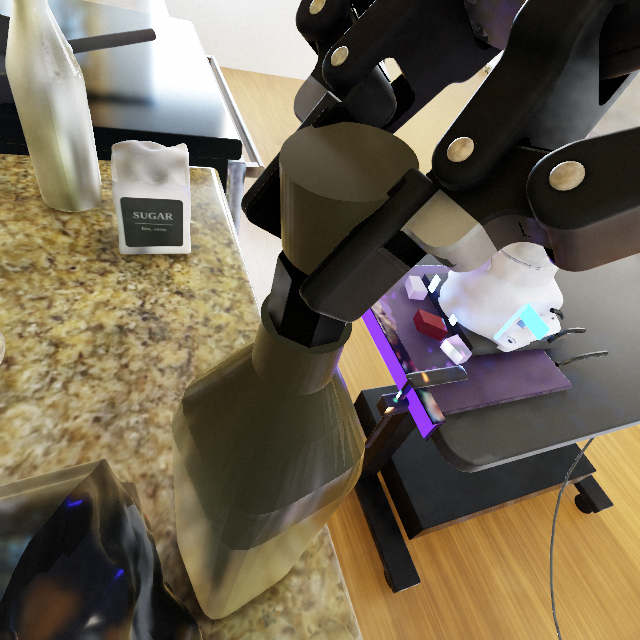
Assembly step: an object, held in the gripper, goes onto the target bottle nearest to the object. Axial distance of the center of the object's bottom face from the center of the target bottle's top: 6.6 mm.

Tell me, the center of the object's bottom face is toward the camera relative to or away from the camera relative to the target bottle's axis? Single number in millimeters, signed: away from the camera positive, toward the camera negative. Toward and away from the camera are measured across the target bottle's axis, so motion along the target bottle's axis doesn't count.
2.8

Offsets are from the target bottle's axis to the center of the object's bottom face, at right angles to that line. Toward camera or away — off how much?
2.8 mm away from the camera.

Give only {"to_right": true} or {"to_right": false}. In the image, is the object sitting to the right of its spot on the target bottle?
{"to_right": true}

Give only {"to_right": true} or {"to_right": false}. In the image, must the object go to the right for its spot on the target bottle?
{"to_right": false}

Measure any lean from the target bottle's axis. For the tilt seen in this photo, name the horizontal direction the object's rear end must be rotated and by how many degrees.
Right, 8.2°

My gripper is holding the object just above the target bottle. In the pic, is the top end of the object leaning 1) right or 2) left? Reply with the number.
2

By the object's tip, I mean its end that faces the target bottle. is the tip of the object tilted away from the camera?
yes

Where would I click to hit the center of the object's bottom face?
(338, 241)

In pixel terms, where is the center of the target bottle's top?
(324, 263)

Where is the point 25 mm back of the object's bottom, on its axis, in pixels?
(349, 159)

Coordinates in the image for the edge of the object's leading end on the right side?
(395, 253)

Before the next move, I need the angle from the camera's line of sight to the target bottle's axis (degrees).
53.2°

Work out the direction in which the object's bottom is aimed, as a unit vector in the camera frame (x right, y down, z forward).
[-0.06, 0.59, 0.80]

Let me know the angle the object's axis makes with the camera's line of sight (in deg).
47.9°

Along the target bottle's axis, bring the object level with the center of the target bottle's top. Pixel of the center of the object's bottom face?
(332, 259)
